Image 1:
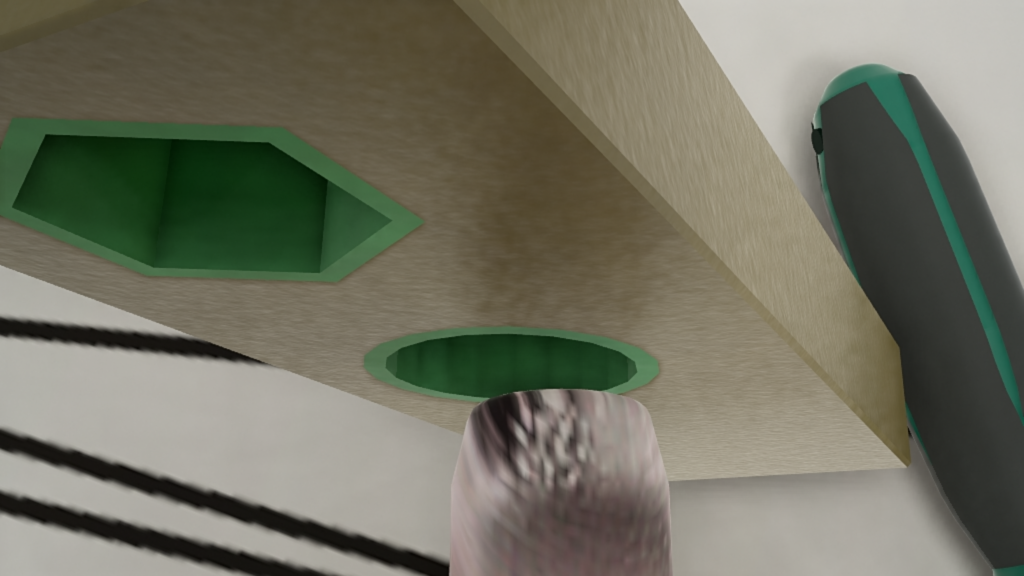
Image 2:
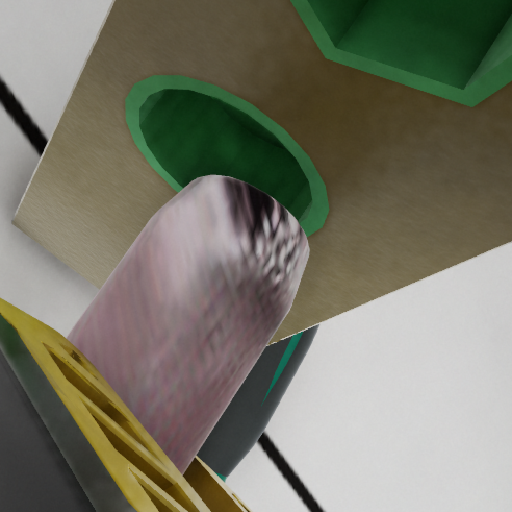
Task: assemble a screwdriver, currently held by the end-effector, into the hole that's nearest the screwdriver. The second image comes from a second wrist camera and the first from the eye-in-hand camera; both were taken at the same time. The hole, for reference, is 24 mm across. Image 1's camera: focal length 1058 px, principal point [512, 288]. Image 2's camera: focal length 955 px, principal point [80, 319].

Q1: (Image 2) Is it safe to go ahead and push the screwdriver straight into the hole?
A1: Not yet. Move the screwdriver 6.5 mm left and 1.8 mm away from the camera. Then push it straight in.
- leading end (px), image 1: [558, 395]
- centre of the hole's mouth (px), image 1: [511, 370]
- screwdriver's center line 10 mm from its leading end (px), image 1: [560, 507]
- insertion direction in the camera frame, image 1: [0.02, -0.94, 0.33]
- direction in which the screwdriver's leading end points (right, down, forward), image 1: [0.00, -0.95, 0.31]
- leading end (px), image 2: [255, 210]
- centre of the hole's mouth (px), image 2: [222, 162]
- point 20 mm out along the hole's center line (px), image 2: [131, 290]
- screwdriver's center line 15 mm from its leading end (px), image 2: [187, 310]
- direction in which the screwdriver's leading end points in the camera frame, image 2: [0.56, -0.79, 0.25]
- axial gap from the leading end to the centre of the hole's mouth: 3.7 mm
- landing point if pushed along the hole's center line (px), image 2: [271, 187]
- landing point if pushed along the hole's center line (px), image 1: [559, 356]

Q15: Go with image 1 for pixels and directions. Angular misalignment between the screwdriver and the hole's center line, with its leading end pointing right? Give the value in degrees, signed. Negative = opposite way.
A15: -1.1
